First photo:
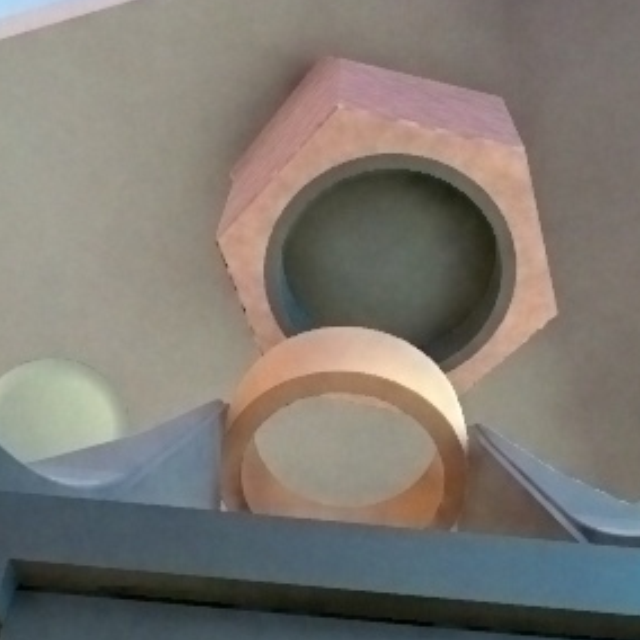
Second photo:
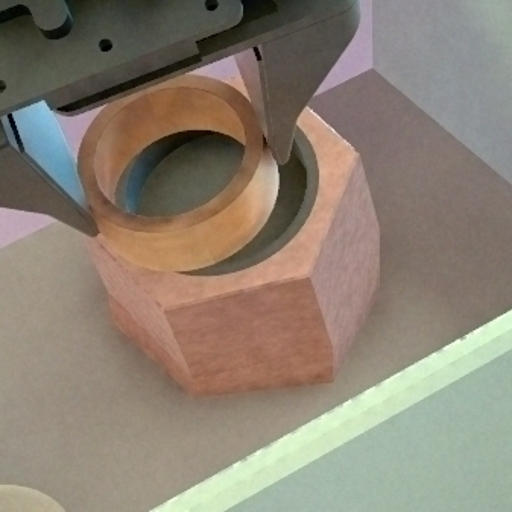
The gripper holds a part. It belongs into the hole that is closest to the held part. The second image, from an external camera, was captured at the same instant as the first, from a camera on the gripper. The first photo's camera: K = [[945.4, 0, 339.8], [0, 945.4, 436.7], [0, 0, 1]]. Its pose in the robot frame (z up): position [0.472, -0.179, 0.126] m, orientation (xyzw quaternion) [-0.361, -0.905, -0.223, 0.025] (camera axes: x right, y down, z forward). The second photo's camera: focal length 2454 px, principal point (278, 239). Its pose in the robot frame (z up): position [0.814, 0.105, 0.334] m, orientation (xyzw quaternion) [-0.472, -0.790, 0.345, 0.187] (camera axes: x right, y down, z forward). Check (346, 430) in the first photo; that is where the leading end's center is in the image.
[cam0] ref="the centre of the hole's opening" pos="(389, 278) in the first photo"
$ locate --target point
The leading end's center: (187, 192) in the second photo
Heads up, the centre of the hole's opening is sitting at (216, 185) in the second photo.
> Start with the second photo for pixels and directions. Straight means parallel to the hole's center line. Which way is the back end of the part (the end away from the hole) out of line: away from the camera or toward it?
Away from the camera
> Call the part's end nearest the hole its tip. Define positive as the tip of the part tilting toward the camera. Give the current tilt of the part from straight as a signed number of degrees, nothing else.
2
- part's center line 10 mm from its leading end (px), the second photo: (175, 166)
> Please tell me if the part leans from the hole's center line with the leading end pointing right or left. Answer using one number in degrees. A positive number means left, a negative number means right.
-1
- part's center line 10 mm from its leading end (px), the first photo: (343, 462)
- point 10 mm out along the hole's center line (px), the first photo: (390, 302)
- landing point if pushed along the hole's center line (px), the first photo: (348, 354)
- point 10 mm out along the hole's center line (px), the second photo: (207, 162)
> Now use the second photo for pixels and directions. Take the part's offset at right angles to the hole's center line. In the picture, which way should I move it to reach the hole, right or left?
right
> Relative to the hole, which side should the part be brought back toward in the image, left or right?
Right
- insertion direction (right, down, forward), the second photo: [0.17, 0.51, 0.84]
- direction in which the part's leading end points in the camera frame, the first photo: [0.04, -0.53, 0.85]
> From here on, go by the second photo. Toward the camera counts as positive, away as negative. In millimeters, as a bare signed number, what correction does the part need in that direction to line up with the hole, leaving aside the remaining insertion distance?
-17
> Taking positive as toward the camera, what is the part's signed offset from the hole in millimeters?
+17 mm
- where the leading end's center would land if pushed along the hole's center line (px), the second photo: (211, 255)
